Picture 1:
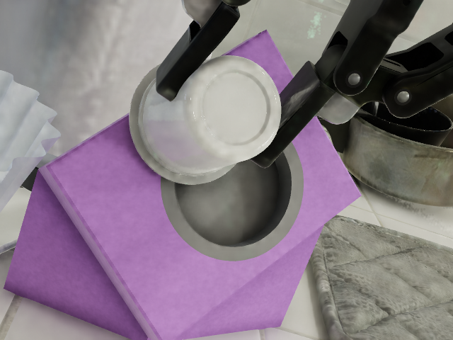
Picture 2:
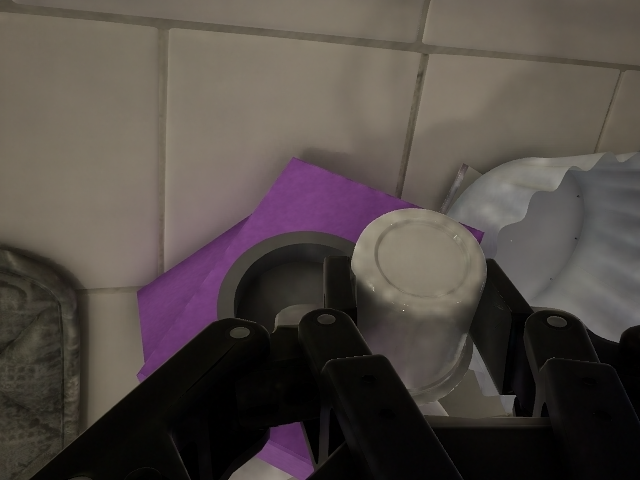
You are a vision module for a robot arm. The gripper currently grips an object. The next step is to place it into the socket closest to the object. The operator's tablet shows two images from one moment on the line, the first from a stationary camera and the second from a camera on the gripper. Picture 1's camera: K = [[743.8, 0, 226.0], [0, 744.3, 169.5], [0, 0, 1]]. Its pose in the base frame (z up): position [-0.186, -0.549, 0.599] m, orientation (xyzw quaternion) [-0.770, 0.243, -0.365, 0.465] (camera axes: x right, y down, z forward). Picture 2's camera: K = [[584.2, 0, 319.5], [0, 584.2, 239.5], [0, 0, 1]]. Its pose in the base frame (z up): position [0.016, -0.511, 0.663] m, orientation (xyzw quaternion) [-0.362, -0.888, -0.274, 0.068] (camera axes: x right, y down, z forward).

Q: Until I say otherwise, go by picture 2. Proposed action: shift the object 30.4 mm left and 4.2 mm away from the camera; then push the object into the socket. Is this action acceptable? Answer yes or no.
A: Yes. It's already straight, so go ahead.
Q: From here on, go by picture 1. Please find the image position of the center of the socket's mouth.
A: [234, 183]
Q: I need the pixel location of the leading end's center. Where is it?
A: [190, 120]
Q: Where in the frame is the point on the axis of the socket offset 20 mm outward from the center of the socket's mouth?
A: [255, 182]
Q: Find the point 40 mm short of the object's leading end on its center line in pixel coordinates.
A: [230, 109]
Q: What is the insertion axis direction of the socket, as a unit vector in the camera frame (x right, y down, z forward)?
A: [-0.37, 0.04, 0.93]
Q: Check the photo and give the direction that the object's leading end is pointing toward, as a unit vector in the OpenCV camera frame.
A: [-0.38, 0.04, 0.93]
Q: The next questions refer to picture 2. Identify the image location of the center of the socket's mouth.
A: [308, 303]
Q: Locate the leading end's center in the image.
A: [396, 333]
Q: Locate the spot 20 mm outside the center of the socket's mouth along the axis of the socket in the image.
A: [311, 271]
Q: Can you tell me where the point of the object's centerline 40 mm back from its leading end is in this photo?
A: [418, 266]
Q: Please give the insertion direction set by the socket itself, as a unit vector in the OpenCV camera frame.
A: [-0.06, 0.59, 0.81]
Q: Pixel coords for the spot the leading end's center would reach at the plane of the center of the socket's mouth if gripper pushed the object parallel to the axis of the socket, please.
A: [395, 335]
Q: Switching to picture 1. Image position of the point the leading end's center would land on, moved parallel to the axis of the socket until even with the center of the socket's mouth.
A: [189, 121]
